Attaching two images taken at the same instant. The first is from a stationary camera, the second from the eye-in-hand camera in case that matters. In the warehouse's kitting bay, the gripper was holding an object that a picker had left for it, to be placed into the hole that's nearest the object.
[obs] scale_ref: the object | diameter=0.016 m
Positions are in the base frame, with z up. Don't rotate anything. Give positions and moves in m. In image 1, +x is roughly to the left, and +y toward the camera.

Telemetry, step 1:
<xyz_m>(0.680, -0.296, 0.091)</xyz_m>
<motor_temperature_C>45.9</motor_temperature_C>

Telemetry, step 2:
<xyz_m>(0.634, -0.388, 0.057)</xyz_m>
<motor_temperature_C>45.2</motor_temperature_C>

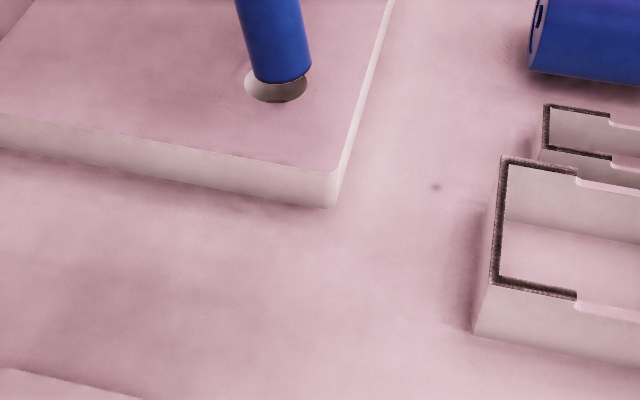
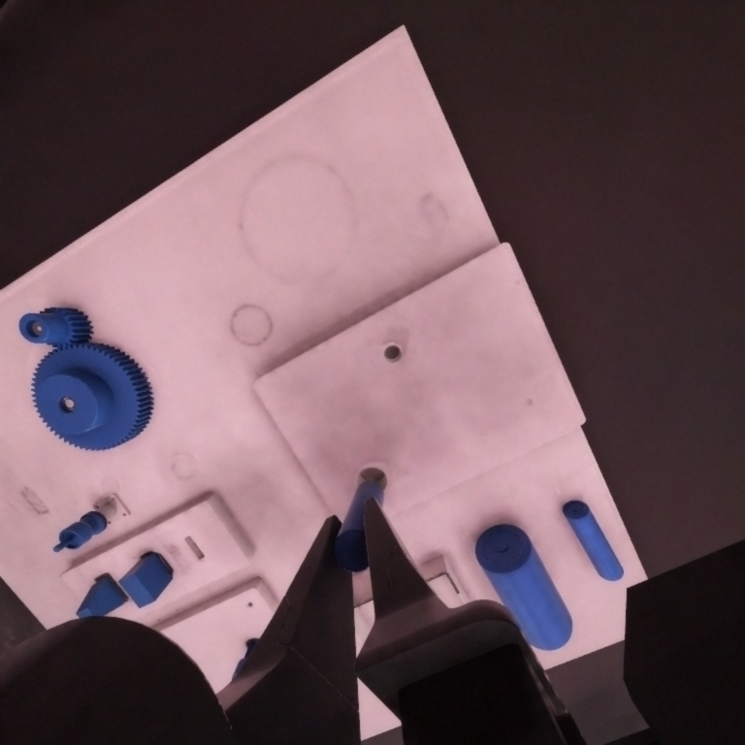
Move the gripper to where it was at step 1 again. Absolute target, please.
(0.680, -0.296, 0.091)
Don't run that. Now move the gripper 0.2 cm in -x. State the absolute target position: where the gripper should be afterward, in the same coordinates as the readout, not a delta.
(0.632, -0.388, 0.057)
